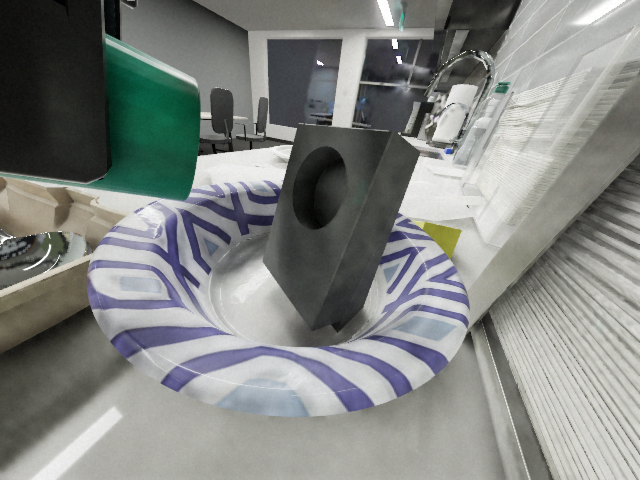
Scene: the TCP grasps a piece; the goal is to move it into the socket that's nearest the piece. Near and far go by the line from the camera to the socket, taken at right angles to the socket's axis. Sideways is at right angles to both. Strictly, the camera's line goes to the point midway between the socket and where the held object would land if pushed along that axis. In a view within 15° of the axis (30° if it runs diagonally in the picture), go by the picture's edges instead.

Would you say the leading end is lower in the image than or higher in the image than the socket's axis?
Higher
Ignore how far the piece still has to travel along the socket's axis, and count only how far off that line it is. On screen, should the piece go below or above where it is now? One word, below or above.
below
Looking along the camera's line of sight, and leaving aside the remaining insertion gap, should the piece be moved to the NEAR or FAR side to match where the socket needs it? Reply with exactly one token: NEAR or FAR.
NEAR
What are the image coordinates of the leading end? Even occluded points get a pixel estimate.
(189, 145)
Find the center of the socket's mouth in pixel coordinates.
(315, 189)
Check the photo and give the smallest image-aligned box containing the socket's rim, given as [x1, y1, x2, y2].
[292, 146, 346, 229]
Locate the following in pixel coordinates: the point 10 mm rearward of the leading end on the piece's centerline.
(137, 129)
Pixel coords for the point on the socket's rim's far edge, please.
(294, 182)
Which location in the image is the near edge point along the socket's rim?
(343, 197)
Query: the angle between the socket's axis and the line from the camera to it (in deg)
52°
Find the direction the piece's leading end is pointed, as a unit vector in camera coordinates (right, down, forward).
[0.74, 0.03, 0.68]
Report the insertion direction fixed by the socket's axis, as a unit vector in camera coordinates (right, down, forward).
[0.75, 0.03, 0.66]
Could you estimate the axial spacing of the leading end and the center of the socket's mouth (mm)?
41.9 mm
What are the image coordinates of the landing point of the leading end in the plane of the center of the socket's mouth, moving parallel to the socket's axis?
(311, 181)
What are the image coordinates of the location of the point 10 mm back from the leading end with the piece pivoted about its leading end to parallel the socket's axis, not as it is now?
(137, 129)
